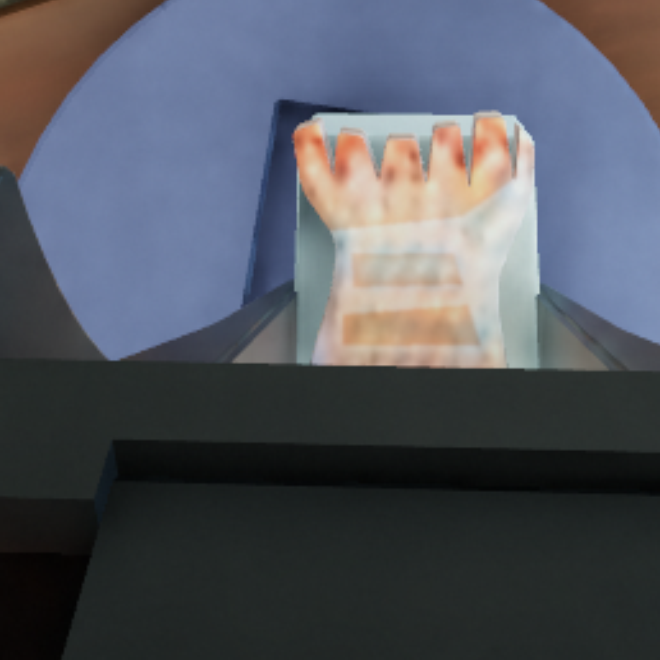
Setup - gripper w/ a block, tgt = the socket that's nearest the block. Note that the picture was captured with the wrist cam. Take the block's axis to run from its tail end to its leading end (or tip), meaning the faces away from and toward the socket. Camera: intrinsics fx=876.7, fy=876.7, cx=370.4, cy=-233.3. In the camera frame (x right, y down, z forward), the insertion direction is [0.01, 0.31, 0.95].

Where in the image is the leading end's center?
(415, 324)

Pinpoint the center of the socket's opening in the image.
(349, 319)

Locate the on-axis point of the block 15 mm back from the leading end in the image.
(416, 361)

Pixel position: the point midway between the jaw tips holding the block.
(408, 305)

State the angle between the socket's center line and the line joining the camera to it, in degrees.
14°

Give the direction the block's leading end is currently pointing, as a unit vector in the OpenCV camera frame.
[0.04, 0.23, 0.97]

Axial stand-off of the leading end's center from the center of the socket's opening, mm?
Hard to tell when looking along the axis: probably 4 to 24 mm. A look from the side would settle it.

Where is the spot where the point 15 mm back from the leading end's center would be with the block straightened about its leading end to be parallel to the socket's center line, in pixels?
(419, 352)

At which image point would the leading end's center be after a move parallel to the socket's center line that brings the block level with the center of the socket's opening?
(413, 304)

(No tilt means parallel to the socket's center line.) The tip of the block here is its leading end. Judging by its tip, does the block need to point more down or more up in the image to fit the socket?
down

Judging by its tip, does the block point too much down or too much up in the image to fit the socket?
up

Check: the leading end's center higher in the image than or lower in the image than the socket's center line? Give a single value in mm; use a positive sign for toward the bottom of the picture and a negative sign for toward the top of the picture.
-2.4

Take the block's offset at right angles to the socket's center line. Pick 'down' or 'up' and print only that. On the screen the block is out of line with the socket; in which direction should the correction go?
down

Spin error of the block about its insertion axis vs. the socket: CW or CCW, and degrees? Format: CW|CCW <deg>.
CCW 8

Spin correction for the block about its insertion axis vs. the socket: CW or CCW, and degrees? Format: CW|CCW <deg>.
CW 8
